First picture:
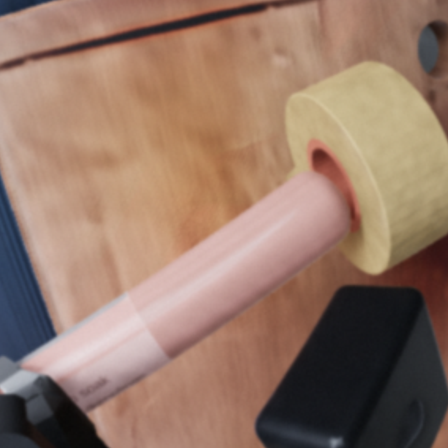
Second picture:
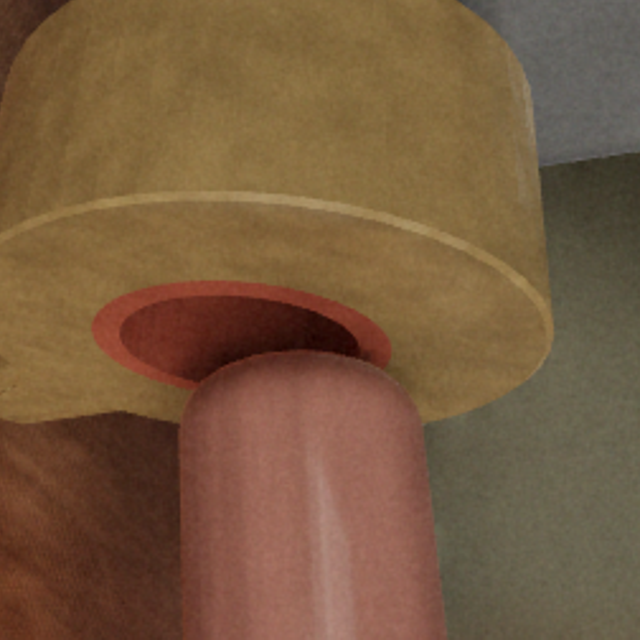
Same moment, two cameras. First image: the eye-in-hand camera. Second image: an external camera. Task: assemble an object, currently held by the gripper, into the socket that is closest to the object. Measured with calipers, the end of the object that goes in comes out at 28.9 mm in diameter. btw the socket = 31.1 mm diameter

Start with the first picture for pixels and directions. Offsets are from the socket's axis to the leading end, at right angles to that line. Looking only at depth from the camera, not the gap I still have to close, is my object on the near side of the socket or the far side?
It's on the near side.

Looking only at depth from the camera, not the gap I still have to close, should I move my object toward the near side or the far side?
Toward the far side.

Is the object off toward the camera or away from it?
toward

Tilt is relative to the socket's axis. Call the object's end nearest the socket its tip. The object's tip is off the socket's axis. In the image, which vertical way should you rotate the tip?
Down

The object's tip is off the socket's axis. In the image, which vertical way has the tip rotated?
Up

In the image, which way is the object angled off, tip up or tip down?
Tip up

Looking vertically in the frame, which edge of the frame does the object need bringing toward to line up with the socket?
The top edge

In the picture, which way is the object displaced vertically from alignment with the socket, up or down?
Down
